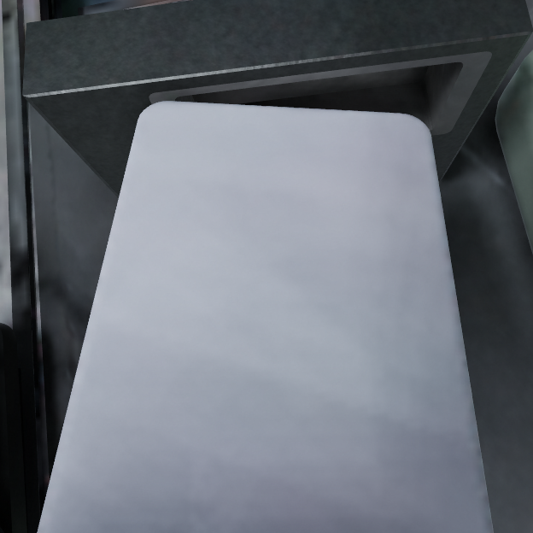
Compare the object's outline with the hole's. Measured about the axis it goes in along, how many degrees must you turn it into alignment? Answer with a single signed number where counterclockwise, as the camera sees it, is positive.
+6 degrees
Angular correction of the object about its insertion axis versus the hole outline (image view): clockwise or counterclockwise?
counterclockwise
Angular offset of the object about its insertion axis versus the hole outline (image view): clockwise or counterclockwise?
clockwise
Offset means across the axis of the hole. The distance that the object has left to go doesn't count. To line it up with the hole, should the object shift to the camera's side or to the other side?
the other side
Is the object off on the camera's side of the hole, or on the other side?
the camera's side
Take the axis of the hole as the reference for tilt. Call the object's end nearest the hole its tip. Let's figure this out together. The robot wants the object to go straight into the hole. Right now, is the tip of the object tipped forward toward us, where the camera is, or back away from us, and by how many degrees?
Back away from us, 15 degrees.
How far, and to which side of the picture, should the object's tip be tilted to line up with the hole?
5° to the left
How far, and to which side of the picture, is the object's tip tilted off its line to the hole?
5° to the right
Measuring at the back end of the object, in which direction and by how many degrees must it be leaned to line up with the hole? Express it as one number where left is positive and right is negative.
-5°
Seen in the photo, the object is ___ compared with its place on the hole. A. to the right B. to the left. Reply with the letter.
B
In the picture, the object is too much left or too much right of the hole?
Too much left
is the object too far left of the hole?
yes
